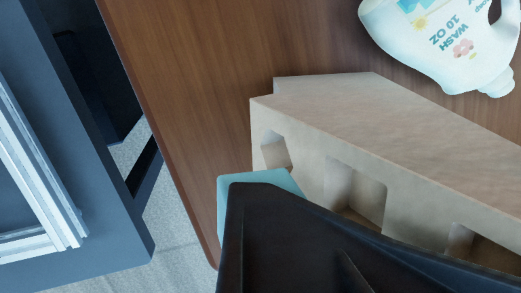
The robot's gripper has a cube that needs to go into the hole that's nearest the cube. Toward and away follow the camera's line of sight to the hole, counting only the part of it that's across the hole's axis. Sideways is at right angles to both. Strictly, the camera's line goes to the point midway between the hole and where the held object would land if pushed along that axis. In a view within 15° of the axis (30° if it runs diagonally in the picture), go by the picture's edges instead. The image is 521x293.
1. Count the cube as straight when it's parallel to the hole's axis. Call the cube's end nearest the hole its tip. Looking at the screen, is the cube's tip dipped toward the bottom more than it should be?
Yes
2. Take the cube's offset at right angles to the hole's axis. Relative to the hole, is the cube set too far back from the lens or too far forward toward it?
Too far back from the lens, 2.6 mm.
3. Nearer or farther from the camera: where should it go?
nearer
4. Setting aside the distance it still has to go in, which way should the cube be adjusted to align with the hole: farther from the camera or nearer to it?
Nearer
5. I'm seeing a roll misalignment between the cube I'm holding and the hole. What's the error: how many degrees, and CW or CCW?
5° CW
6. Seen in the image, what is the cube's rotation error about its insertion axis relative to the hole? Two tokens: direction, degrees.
clockwise 5
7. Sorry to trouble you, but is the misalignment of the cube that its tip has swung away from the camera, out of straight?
No
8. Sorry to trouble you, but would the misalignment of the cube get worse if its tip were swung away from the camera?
No
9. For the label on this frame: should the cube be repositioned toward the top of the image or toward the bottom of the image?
Bottom
